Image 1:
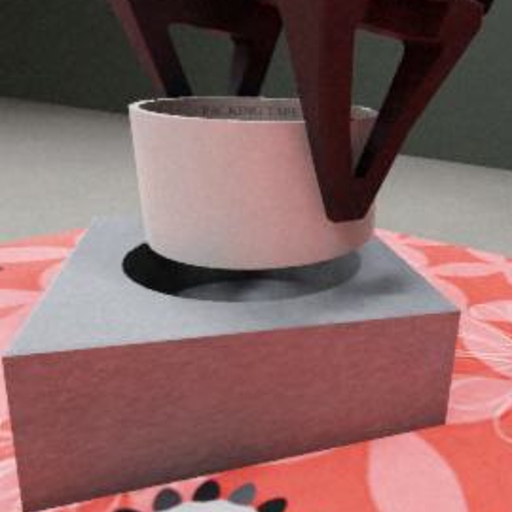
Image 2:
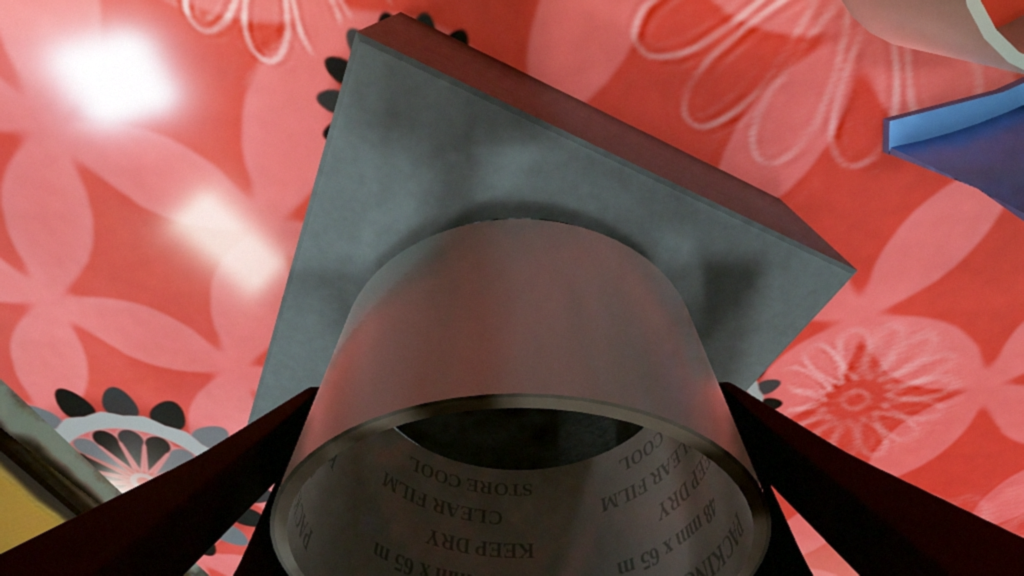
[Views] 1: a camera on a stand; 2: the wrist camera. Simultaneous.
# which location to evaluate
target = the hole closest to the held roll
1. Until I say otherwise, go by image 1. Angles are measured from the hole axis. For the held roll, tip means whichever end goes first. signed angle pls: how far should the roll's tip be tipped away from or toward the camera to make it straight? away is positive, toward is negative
-2.7°

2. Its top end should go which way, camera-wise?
Away from the camera.

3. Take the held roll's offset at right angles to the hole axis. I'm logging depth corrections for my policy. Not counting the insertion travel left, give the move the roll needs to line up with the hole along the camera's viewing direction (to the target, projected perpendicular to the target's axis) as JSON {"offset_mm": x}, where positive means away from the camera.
{"offset_mm": -3.7}

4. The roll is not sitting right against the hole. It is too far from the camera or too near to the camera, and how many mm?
Too far from the camera, by 3.7 mm.

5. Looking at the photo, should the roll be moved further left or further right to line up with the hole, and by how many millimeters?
Further left, 5.9 mm

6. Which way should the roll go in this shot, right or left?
It should go left.

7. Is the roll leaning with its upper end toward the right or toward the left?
Its upper end is leaning toward the left.

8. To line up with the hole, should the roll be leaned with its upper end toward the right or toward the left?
Its upper end should be leaned toward the right.

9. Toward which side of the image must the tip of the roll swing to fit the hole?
Left
